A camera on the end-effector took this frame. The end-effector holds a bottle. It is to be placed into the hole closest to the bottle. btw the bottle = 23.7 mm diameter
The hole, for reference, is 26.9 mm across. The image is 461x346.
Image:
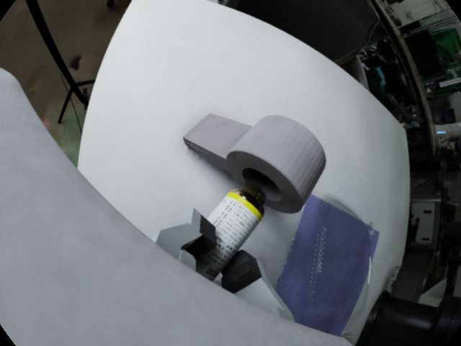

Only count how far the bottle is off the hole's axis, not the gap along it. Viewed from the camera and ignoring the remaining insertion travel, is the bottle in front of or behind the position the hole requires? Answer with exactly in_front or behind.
behind

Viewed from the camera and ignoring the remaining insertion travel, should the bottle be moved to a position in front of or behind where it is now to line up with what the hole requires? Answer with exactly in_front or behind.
in_front

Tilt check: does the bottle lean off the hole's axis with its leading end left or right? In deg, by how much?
0°

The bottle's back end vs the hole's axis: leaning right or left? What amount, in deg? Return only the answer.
0°
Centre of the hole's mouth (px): (261, 185)
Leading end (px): (256, 191)
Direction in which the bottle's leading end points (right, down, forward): [0.62, -0.72, 0.33]
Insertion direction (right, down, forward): [0.62, -0.71, 0.34]
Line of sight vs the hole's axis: 67°
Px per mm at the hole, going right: 1.8
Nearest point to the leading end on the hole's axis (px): (258, 189)
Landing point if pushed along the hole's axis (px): (259, 187)
